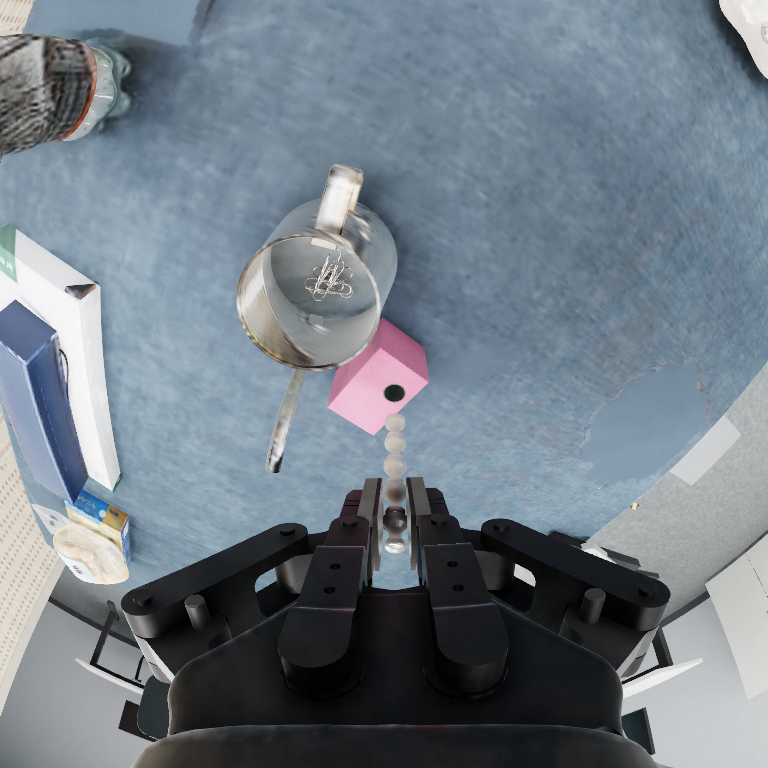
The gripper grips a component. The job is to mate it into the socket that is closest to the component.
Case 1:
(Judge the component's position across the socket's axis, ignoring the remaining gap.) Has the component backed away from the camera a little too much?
Yes
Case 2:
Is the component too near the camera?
No
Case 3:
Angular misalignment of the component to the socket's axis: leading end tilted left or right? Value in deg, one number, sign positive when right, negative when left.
0
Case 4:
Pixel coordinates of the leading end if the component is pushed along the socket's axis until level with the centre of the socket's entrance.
[395, 397]
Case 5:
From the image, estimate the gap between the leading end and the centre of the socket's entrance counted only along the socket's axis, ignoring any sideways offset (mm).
21 mm
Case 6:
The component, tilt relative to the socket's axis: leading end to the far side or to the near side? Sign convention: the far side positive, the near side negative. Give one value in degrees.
-1
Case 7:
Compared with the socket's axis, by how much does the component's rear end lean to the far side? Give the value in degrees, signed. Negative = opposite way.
1
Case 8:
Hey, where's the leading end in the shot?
[395, 420]
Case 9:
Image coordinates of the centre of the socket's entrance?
[394, 393]
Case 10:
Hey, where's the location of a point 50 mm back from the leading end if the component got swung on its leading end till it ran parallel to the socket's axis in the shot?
[394, 490]
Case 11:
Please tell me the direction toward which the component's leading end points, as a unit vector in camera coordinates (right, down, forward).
[0.02, -0.57, 0.82]
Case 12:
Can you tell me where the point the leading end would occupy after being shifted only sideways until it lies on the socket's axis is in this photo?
[394, 416]
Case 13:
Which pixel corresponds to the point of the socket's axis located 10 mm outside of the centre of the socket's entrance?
[394, 403]
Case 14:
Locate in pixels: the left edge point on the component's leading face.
[385, 420]
